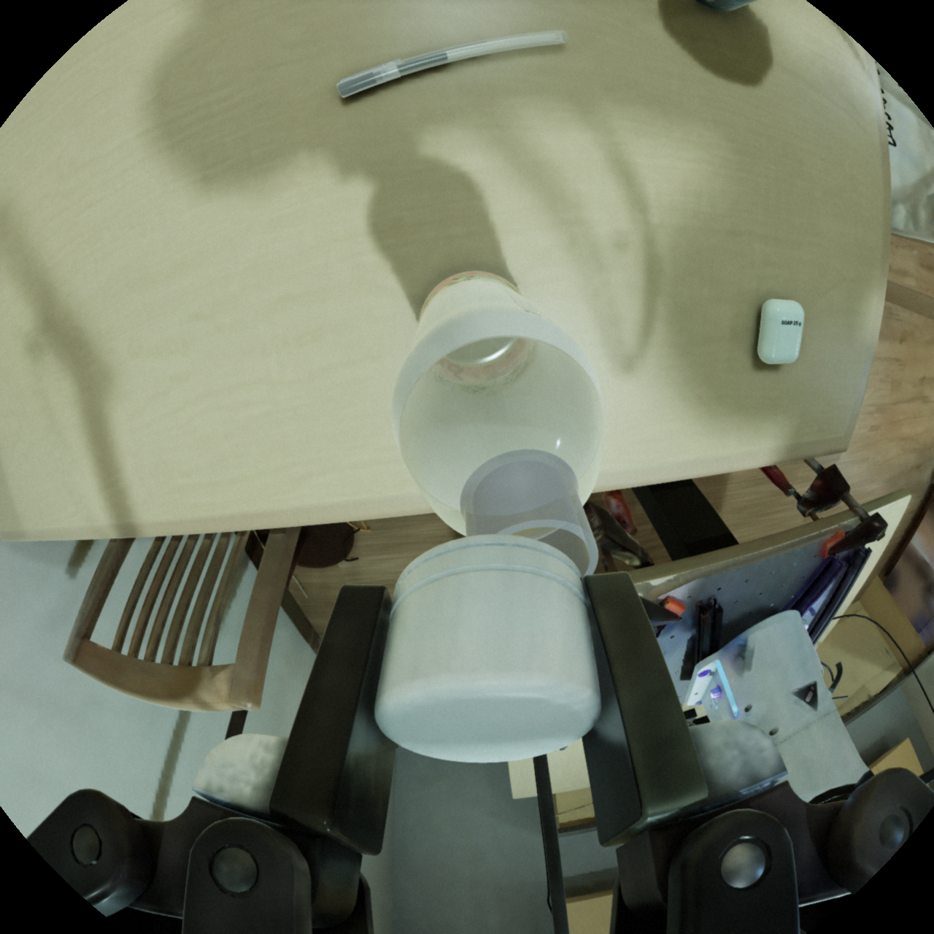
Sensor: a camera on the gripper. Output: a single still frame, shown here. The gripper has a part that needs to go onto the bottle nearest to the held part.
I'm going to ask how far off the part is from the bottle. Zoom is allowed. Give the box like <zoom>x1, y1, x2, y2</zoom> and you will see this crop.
<zoom>290, 480, 690, 880</zoom>
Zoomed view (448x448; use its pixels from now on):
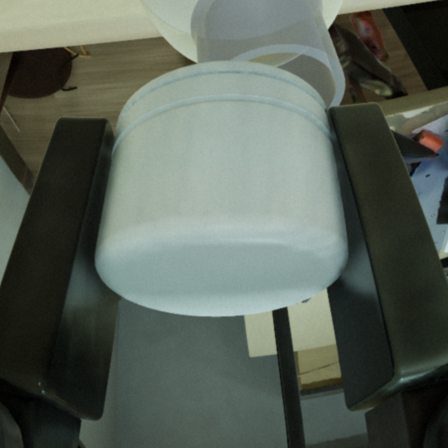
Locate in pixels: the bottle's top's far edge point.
(277, 144)
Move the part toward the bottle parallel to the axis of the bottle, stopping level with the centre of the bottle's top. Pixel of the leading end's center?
(219, 97)
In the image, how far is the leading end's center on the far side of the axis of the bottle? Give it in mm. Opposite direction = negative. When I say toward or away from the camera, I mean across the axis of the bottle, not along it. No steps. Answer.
-3.3
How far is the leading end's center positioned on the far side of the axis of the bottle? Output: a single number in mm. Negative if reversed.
-3.3
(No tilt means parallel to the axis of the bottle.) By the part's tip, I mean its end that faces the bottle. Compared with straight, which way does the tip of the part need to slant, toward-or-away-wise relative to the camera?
Toward the camera
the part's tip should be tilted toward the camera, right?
yes
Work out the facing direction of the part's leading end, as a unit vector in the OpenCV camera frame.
[0.02, -0.51, 0.86]
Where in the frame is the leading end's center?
(222, 137)
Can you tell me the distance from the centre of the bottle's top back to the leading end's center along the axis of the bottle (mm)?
8.2 mm
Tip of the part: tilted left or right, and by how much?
Right by 3°
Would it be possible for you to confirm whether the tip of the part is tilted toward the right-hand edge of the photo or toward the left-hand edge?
It is tilted toward the right-hand edge.
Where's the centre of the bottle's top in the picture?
(273, 101)
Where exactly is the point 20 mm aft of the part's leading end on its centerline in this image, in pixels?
(226, 260)
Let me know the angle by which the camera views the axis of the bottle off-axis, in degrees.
49 degrees
